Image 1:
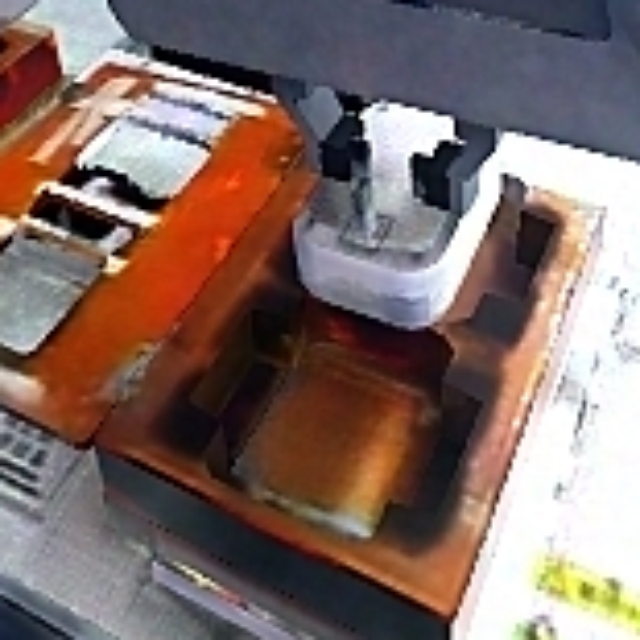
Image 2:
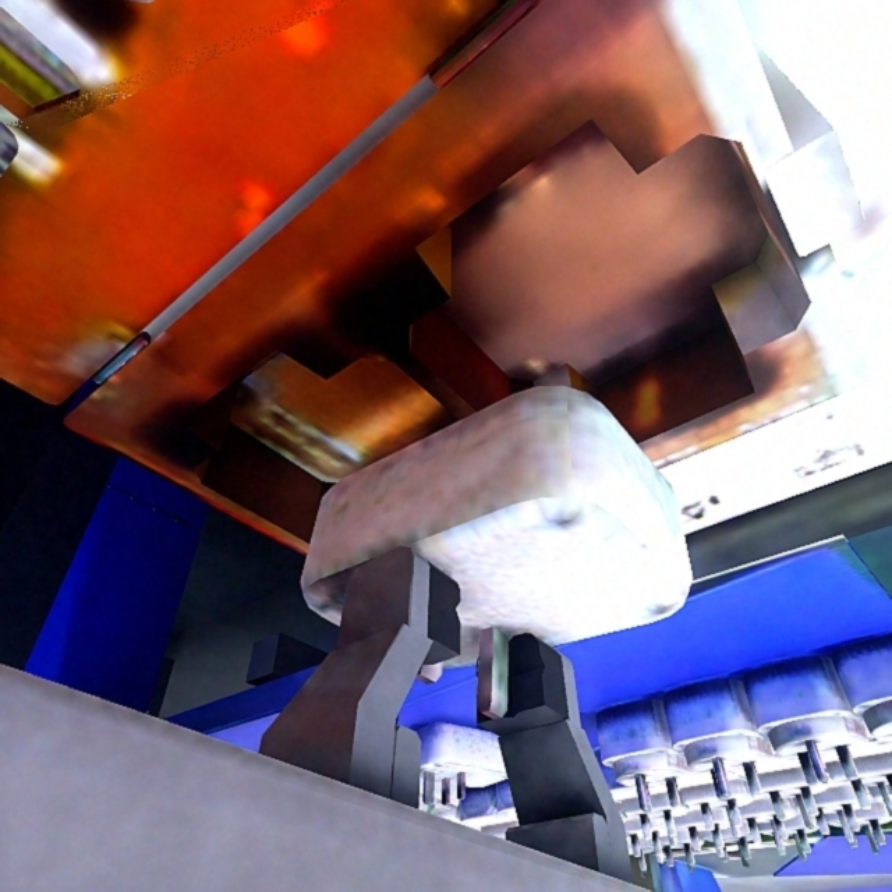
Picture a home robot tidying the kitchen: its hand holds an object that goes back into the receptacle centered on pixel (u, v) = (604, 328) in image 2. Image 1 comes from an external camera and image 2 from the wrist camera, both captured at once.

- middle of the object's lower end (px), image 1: [403, 236]
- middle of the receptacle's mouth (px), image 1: [431, 224]
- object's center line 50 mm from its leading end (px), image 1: [395, 133]
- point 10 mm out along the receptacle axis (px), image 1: [431, 207]
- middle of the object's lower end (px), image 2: [490, 493]
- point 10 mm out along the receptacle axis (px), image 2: [610, 355]
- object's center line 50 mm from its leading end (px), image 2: [482, 698]
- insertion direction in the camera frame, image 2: [0.01, -0.76, 0.65]
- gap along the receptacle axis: 31 mm
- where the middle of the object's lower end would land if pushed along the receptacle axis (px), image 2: [485, 403]
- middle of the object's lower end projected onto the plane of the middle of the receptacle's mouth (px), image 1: [402, 295]

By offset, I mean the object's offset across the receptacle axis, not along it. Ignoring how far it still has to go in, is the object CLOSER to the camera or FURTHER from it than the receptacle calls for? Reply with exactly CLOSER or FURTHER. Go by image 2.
FURTHER

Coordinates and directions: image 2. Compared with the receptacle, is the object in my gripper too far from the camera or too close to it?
It's too far from the camera.

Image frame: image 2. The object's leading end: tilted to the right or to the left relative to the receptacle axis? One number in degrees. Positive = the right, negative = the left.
4

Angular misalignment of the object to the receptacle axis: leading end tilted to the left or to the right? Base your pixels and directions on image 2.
right

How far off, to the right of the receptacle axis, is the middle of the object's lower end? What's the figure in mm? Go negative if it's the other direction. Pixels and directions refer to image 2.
-33

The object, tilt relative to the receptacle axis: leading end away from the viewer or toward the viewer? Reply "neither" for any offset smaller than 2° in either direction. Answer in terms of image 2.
neither

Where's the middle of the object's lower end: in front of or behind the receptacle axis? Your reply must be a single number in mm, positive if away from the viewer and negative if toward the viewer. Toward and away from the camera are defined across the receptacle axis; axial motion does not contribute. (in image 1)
-37
